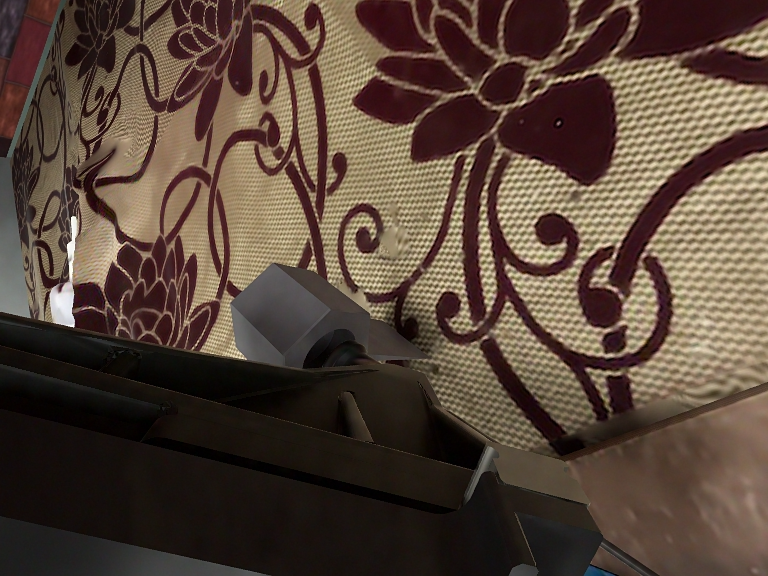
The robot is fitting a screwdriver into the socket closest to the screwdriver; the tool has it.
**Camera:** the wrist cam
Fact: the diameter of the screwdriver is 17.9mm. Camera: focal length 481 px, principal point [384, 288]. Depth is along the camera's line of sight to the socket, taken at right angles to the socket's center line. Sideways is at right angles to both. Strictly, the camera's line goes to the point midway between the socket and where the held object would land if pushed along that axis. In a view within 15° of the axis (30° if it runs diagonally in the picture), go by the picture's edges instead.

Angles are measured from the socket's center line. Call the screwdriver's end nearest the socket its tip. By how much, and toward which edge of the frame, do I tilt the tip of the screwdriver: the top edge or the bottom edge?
7° toward the top edge

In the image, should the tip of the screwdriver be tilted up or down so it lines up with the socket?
up

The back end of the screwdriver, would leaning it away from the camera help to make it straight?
No

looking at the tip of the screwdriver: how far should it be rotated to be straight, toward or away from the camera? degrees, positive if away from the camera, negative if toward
+3°
